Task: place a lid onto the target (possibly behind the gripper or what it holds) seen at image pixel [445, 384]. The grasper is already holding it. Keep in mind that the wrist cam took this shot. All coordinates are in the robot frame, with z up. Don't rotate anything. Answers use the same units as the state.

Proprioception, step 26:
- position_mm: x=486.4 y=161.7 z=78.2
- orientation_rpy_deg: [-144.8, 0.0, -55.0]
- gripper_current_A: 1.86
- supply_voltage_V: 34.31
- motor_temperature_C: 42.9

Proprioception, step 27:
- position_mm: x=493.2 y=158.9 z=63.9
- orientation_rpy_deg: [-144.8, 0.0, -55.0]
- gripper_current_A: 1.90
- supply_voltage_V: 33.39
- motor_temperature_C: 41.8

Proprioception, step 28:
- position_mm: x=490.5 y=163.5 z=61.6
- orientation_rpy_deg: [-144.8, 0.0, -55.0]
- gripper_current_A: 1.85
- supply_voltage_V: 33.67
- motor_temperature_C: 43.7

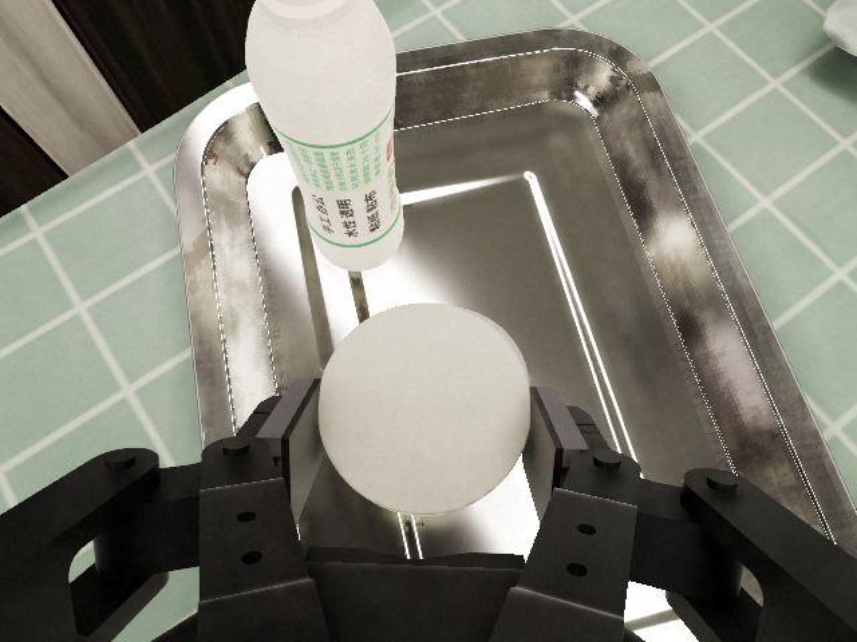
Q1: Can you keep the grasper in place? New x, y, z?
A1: x=490.5 y=163.5 z=61.6
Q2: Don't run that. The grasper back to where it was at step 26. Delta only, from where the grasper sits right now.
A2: x=-4.1 y=-1.8 z=16.6
